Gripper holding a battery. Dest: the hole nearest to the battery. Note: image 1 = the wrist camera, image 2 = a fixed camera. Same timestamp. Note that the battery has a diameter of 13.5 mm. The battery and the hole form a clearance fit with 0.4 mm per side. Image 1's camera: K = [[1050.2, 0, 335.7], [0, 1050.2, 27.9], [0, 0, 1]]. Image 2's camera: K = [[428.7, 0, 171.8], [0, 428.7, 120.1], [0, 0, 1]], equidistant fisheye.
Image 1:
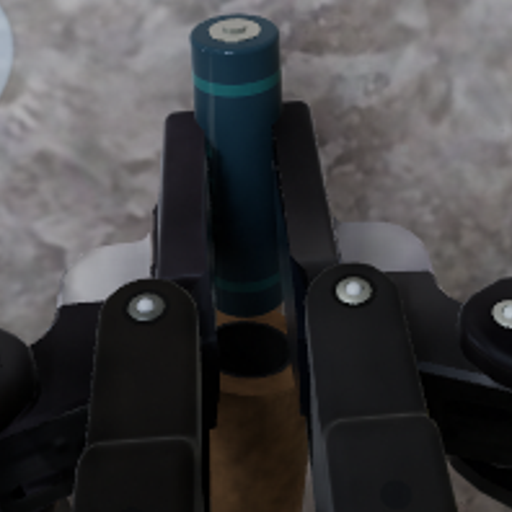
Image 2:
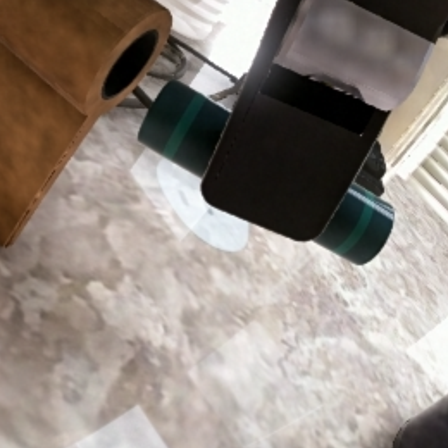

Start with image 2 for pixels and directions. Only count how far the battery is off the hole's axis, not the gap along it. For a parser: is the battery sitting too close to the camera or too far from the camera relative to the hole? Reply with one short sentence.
It is too far from the camera.
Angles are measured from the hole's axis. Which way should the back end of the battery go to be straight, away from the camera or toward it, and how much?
Toward the camera, 4 degrees.
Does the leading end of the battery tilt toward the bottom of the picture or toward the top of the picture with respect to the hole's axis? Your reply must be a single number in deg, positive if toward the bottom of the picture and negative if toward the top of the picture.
+9
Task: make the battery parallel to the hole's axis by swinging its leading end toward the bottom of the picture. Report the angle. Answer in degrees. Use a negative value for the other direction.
-9
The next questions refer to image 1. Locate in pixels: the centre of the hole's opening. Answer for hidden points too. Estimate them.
(247, 348)
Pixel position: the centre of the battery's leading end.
(248, 294)
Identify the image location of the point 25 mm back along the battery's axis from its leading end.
(241, 168)
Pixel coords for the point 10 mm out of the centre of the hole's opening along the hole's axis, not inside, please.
(252, 296)
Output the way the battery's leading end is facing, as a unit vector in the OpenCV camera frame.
[0.01, 0.90, 0.43]
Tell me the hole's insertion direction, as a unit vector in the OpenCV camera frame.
[-0.11, 0.95, 0.31]
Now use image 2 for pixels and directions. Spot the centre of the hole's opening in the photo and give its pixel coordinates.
(130, 65)
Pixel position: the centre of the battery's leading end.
(152, 108)
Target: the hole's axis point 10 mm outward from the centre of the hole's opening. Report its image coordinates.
(172, 98)
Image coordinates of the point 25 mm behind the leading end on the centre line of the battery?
(270, 176)
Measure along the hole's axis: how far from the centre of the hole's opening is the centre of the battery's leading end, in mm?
7.9 mm
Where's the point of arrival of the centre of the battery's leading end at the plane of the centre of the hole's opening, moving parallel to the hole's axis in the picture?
(120, 82)
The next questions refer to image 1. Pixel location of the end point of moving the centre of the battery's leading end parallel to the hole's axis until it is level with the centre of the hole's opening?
(244, 334)
